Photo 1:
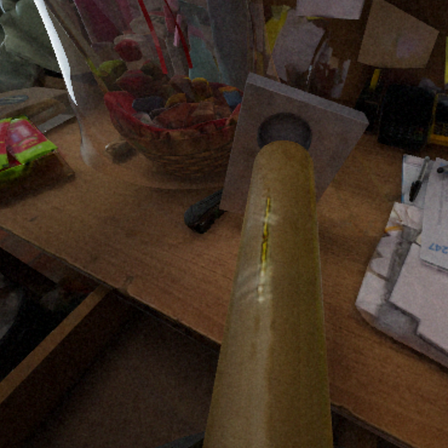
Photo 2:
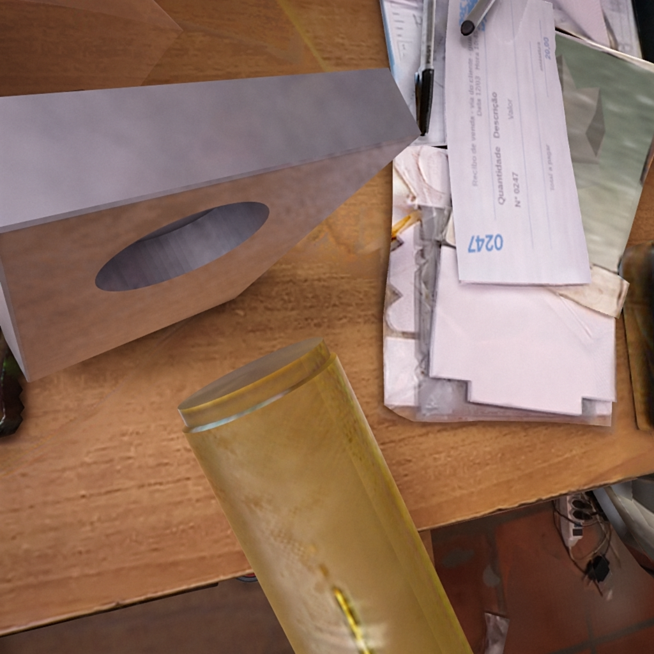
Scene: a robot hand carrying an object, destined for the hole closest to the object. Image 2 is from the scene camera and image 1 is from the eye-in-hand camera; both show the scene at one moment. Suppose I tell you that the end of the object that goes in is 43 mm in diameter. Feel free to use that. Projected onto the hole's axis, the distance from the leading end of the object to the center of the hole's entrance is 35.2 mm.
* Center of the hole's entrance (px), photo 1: x=284, y=138
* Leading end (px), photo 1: x=283, y=163
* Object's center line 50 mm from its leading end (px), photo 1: x=280, y=220
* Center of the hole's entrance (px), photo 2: x=188, y=249
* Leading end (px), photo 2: x=252, y=370
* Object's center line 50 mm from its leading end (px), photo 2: x=331, y=536
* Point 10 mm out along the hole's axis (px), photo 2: x=206, y=284
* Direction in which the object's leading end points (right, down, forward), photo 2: [-0.41, -0.90, -0.11]
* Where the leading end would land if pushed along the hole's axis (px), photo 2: x=188, y=248
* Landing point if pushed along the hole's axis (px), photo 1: x=284, y=138

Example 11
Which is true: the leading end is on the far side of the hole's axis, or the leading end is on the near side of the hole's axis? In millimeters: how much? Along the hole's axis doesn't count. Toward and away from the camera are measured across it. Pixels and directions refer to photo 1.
Near side, 0.8 mm

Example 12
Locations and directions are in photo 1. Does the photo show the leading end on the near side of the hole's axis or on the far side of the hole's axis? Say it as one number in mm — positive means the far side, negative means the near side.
-0.8
